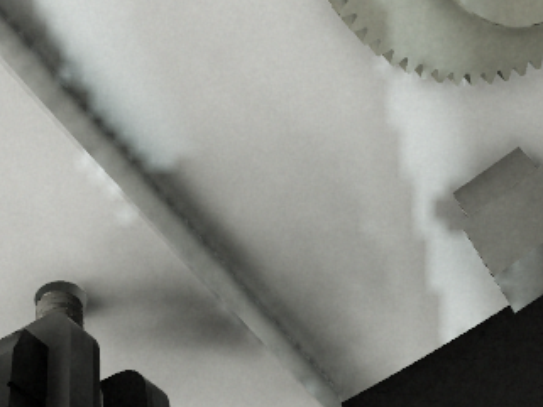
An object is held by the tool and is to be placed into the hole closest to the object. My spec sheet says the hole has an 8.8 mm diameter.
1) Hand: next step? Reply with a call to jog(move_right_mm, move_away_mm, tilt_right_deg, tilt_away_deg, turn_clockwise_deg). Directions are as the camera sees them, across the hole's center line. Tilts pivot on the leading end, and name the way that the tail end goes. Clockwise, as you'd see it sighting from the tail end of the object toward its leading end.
jog(0.2, 0.0, -1, -2, 0)
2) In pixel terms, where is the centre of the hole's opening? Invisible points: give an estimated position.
(60, 301)
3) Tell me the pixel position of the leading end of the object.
(59, 306)
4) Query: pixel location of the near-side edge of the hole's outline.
(61, 281)
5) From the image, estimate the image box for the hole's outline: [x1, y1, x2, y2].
[35, 281, 86, 319]
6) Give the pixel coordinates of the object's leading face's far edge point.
(59, 322)
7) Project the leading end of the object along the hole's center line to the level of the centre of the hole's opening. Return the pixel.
(59, 301)
